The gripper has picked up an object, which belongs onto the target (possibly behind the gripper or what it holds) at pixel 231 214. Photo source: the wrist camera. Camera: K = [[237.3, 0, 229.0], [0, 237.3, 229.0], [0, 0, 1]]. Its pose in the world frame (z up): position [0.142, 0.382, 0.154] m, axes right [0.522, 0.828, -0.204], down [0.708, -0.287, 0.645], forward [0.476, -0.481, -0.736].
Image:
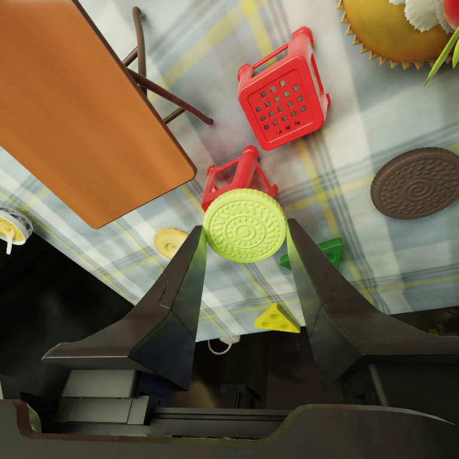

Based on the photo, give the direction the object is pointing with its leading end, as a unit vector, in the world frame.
[0.01, -0.18, -0.98]
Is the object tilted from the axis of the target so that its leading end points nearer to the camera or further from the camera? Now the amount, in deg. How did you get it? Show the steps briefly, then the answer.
Leading end at [244, 224]
10 mm back along its center line: [244, 235]
If it were straight, that would be at [241, 236]
The difference has a component of 1.8 px nearer to the camera
At about 1.42 px/mm, that's 1.8 / 1.42 = 1.3 mm
Its tail end leans asin(1.3 / 10) = 7° that way, so its leading end points further from the camera
Answer: 7° further
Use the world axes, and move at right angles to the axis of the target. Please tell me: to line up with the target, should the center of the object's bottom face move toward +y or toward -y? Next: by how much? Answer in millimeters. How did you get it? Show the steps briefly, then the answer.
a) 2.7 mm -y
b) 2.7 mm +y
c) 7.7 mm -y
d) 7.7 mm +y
Move to the right ≈ -8.8 mm, along [0.69, 0.73, 0.00]
Move further from the camera ≈ 1.9 mm, along [0.73, -0.69, 0.00]
y: -8.8 × 0.73 + 1.9 × -0.69 = -7.7 mm
Answer: c
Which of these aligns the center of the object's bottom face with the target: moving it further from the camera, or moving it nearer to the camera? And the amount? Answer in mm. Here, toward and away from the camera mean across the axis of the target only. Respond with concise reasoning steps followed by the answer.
Leading end at [244, 224], target at [231, 214]
Gap along the axis ≈ 7.5 mm
Pushed straight on, it lands at [246, 216]
Its miss has a component of 2.6 px nearer to the camera
Scale that way ≈ 1.36 px/mm
Offset = 2.6 / 1.36 = 1.9 mm
Answer: 1.9 mm further
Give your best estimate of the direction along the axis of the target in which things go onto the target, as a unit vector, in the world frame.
[0.00, 0.00, -1.00]
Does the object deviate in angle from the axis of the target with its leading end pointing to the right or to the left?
left
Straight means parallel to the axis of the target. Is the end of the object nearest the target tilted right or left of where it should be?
left
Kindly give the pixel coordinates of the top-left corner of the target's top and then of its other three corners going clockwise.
[197, 204], [239, 185], [264, 225], [224, 238]
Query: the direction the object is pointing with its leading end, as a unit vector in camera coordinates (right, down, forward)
[0.06, -0.58, 0.82]
